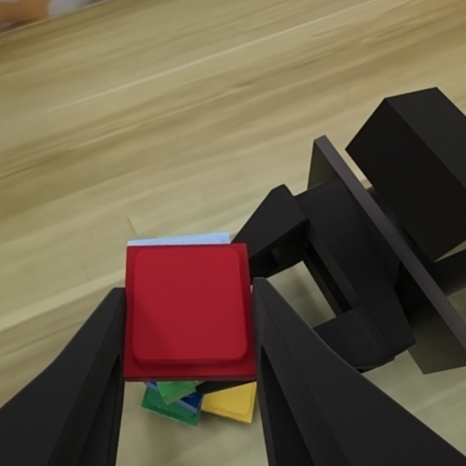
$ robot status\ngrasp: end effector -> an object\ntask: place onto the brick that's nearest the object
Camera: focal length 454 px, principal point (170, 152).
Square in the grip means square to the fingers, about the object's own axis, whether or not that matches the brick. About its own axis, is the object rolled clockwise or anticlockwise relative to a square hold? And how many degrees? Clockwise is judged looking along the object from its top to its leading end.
Anticlockwise, 1.0°

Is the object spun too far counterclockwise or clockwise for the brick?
Clockwise

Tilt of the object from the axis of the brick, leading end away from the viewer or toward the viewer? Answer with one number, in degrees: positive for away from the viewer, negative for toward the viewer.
0.5

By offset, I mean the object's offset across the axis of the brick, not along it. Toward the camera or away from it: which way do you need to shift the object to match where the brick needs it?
Away

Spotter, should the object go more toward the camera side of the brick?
No

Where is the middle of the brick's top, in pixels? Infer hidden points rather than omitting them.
(182, 282)

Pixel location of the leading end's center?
(188, 314)

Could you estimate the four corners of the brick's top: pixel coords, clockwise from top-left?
(133, 242), (222, 233), (236, 326), (137, 336)

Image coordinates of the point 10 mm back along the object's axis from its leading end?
(188, 304)

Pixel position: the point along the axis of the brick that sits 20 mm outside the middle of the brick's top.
(180, 256)

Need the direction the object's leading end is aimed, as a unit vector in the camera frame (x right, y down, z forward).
[0.03, 0.54, 0.84]

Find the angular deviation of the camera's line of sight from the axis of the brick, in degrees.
17.4°

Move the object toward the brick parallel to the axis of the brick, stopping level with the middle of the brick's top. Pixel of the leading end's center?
(188, 318)

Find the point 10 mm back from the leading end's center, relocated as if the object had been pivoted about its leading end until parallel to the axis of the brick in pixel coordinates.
(187, 304)
